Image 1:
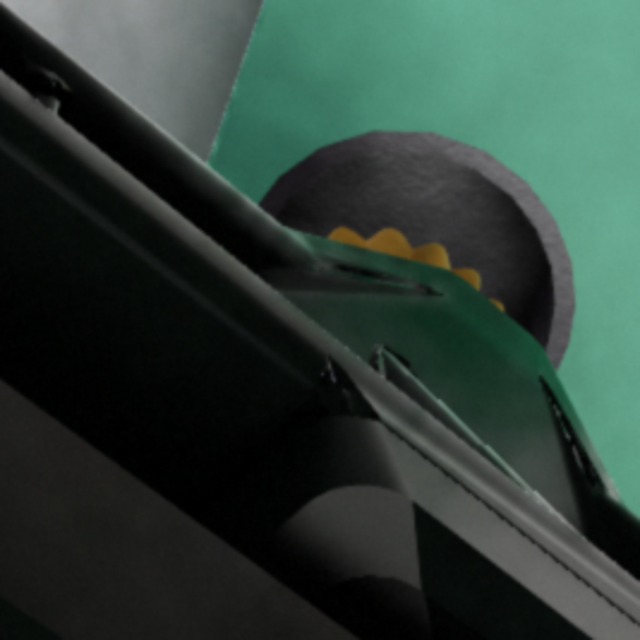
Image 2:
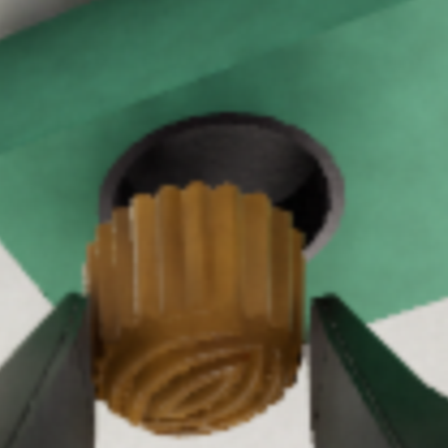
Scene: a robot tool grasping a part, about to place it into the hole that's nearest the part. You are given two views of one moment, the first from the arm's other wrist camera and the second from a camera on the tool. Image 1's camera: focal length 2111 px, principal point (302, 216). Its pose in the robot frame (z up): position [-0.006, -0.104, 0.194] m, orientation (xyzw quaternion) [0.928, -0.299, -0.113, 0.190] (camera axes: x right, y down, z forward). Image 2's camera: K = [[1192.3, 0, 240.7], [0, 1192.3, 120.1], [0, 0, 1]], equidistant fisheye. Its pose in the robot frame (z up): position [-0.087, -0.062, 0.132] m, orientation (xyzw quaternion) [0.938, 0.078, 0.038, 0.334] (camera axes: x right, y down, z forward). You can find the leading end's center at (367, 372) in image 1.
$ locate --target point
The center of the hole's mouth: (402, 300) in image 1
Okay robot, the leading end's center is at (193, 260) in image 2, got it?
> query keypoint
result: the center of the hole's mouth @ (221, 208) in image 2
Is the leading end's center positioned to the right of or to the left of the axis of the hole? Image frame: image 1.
Left
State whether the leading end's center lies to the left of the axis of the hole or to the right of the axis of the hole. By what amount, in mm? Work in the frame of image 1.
Left, 2 mm
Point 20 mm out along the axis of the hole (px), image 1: (390, 404)
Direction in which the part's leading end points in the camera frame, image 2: [-0.04, -0.64, 0.77]
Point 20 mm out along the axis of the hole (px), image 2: (222, 318)
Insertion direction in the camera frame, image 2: [-0.02, -0.63, 0.77]
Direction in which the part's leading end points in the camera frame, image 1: [0.08, -0.41, 0.91]
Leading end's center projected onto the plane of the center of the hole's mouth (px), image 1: (374, 322)
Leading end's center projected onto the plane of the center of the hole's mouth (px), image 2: (194, 207)
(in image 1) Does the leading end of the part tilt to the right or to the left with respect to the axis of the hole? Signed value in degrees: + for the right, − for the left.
-1
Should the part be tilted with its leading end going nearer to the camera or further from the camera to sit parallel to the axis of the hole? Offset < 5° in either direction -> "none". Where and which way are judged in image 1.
none
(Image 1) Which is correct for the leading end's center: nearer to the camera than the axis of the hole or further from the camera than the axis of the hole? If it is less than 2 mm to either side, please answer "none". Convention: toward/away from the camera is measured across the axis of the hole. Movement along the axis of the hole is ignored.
Further
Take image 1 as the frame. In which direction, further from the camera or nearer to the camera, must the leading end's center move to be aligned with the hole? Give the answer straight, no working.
Nearer
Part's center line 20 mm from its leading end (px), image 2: (196, 380)
